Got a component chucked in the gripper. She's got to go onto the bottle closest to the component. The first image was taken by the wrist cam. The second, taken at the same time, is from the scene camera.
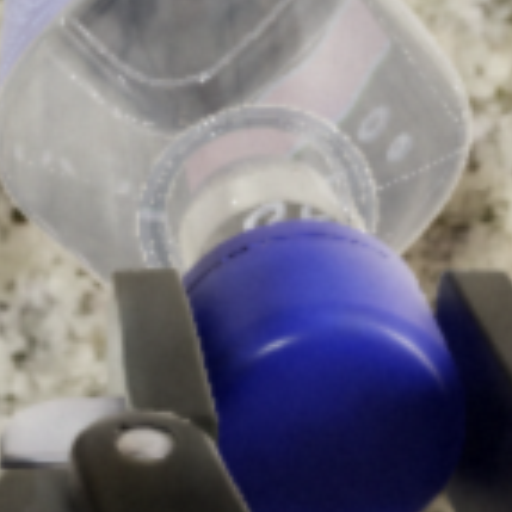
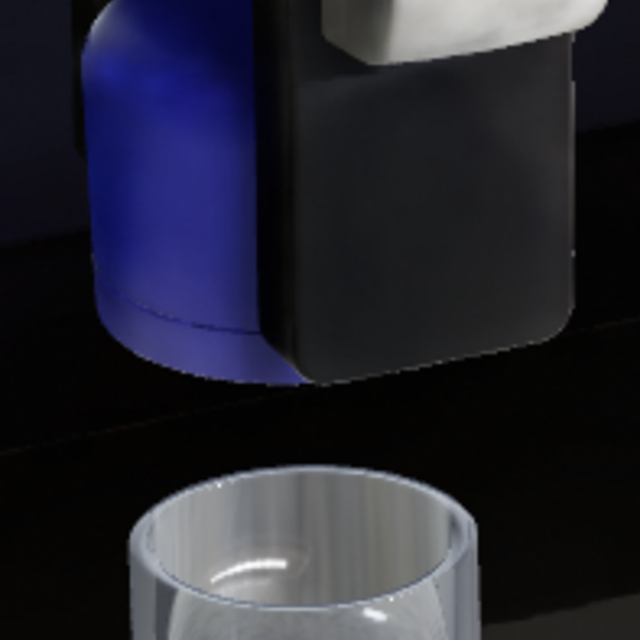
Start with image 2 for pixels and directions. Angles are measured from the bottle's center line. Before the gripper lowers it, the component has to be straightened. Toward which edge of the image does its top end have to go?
Right
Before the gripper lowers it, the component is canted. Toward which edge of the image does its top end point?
Left
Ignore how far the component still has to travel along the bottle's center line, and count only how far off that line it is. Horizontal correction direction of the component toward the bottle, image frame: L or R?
L
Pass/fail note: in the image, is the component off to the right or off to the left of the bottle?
Off to the right
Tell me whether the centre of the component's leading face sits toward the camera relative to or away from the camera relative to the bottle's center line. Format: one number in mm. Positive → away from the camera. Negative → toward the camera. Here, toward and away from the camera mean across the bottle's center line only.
1.5
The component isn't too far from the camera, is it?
Yes, it is.
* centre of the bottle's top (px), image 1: (277, 283)
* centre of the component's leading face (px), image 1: (292, 341)
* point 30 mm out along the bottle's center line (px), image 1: (315, 400)
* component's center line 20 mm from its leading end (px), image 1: (321, 437)
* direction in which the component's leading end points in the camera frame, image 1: [-0.01, -0.49, 0.87]
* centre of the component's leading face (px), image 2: (309, 291)
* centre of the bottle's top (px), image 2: (303, 539)
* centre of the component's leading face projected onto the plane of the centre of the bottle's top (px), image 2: (316, 530)
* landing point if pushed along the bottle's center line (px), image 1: (270, 272)
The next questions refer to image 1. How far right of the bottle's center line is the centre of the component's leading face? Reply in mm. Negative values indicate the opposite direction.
-0.4
